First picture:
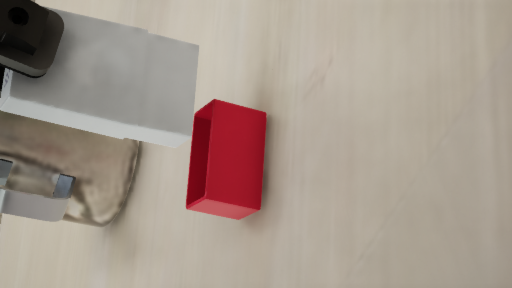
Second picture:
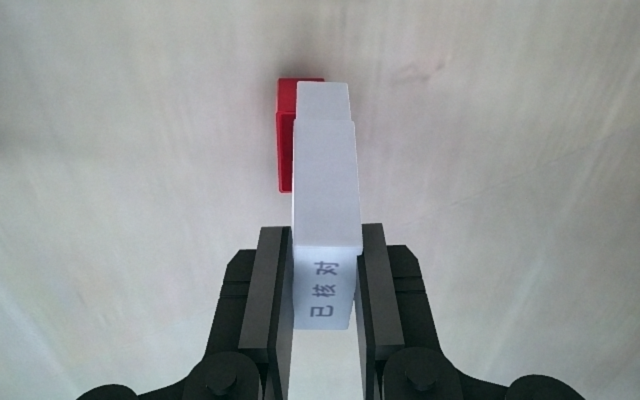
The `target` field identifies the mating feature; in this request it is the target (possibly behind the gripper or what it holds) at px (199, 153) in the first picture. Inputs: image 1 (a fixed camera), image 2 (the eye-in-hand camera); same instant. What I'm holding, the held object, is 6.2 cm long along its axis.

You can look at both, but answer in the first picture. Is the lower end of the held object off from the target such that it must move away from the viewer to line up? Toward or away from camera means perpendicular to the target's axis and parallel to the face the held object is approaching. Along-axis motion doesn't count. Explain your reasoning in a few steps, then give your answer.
The first picture: leading end at (187, 96), target at (199, 153)
The second picture: leading end at (319, 129), target at (302, 155)
Let g be the gap along the axis, d the offset away from the first picture's camera, and s the offset downward in the first picture
s ≈ -18.6 mm
In the first picture it looks 8.8 mm out along the axis: 0.93 g + 0.37 d + 0.01 s = 8.8
In the second picture it looks 5.6 mm across the axis (right is positive): -0.92 d - 0.4 s = 5.6
Solving: g = 8.9 mm, d = 2.0 mm
Answer: no

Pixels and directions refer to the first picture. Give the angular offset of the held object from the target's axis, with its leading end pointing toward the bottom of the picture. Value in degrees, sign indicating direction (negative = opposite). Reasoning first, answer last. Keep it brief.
Leading end at (187, 96)
30 mm back along its center line: (105, 77)
If it were straight, that would be at (106, 75)
The difference has a component of 2.4 px toward the bottom of the picture
At about 2.96 px/mm, that's 2.4 / 2.96 = 0.8 mm
Its back end leans asin(0.8 / 30) = 2° that way, so its leading end points toward the top of the picture
Answer: -2

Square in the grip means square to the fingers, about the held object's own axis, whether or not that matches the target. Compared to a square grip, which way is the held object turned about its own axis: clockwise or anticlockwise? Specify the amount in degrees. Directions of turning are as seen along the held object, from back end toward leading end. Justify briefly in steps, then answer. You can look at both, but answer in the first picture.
Across its leading end, its midline runs from (183, 143) to (191, 51)
Square in the fingers, that would run from (185, 141) to (189, 53)
So it's rolled about 6° clockwise
Answer: clockwise, 6°

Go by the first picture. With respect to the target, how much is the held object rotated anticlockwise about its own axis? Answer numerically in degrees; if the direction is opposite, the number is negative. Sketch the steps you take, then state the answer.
Across its leading end, its midline runs from (183, 143) to (191, 51)
Matched to the target, that would run from (183, 142) to (190, 52)
So it's rolled about 2° clockwise
Answer: -2
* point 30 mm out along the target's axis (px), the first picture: (119, 135)
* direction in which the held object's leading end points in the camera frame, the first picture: [0.89, 0.19, 0.41]
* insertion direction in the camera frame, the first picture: [0.88, 0.22, 0.42]
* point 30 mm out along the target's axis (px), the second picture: (303, 216)
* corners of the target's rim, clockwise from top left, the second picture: (278, 113), (326, 113), (322, 191), (281, 191)
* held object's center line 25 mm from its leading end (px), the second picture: (320, 182)
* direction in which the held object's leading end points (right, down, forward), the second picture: [-0.02, -0.71, 0.70]
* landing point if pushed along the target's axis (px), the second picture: (318, 113)
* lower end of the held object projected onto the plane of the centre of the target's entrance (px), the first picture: (210, 102)

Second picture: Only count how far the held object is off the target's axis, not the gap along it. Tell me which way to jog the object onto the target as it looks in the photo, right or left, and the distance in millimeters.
Left, 6.1 millimeters

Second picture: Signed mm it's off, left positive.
-6.1 mm
